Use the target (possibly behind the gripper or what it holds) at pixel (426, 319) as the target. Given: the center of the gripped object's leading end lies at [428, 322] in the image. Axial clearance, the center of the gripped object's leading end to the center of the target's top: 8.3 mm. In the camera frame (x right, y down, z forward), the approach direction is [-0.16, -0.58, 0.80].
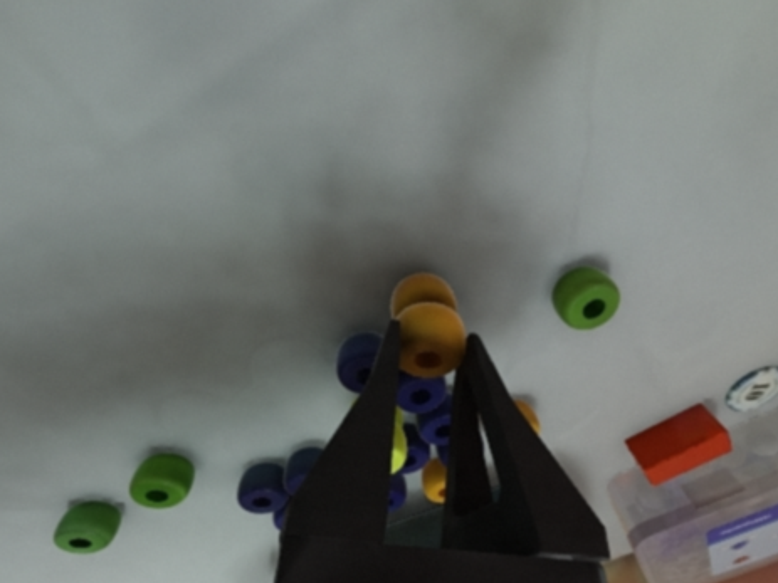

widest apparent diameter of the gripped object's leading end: 65 px
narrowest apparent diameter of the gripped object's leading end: 42 px
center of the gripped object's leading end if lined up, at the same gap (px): [430, 331]
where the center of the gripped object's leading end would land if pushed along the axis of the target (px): [425, 311]
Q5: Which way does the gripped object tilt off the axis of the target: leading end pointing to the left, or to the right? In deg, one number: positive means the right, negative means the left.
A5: 12
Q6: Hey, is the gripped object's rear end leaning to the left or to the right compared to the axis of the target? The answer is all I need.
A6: left
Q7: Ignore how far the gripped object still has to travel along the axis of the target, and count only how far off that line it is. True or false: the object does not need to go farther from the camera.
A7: False
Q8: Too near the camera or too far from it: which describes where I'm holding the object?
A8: Too near the camera.
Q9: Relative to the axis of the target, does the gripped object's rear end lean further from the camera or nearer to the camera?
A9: further
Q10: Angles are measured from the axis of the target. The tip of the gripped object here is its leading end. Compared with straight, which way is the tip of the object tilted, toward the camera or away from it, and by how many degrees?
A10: Toward the camera, 11°
